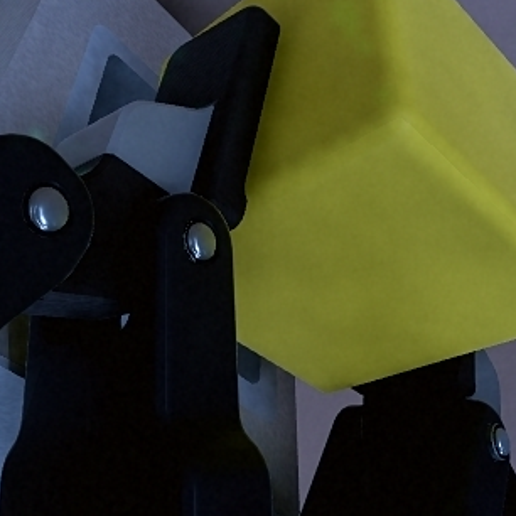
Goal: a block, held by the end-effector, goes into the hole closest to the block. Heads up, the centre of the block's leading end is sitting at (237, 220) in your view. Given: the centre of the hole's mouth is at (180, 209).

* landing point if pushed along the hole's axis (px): (195, 241)
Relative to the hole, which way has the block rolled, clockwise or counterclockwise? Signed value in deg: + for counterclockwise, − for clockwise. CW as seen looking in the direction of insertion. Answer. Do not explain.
1
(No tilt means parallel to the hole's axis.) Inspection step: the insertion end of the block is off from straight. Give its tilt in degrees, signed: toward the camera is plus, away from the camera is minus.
-6°
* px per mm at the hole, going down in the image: 5.0
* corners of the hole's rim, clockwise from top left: (110, 49), (261, 188), (260, 389), (50, 243)
